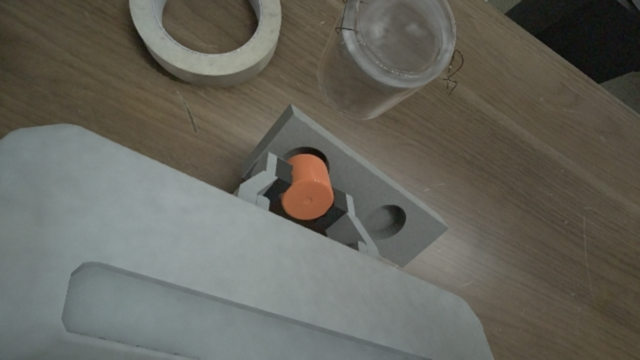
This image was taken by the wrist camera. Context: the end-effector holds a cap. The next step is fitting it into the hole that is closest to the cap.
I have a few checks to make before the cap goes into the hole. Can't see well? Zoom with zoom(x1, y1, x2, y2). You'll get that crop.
zoom(250, 120, 350, 220)
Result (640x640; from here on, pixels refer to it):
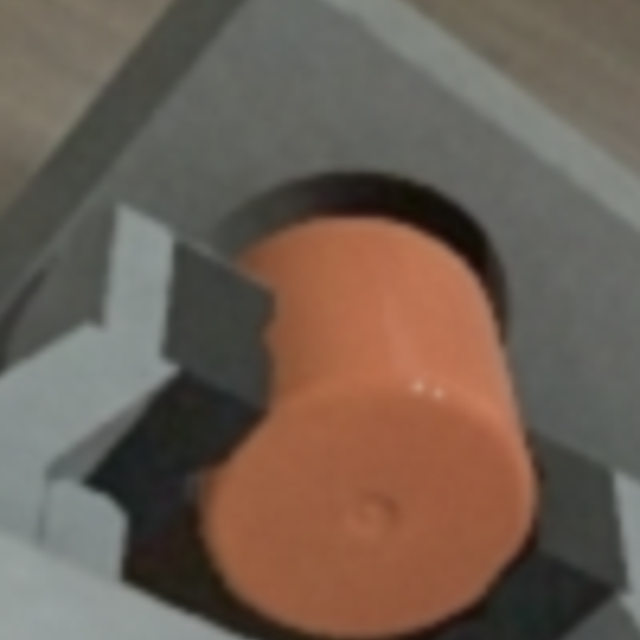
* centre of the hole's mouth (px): (341, 325)
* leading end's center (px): (344, 347)
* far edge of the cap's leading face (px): (377, 463)
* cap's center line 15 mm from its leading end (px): (360, 448)
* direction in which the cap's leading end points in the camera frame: [-0.13, -0.57, 0.81]
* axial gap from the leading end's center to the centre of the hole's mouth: 4.1 mm
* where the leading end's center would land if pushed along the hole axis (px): (338, 324)
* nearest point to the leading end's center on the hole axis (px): (348, 348)
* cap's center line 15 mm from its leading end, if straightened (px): (371, 441)

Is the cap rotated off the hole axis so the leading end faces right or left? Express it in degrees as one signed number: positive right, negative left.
3.9

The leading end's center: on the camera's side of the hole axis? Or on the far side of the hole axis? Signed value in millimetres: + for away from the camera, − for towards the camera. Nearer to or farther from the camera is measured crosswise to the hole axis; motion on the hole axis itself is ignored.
-0.2
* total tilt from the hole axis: 4.2°
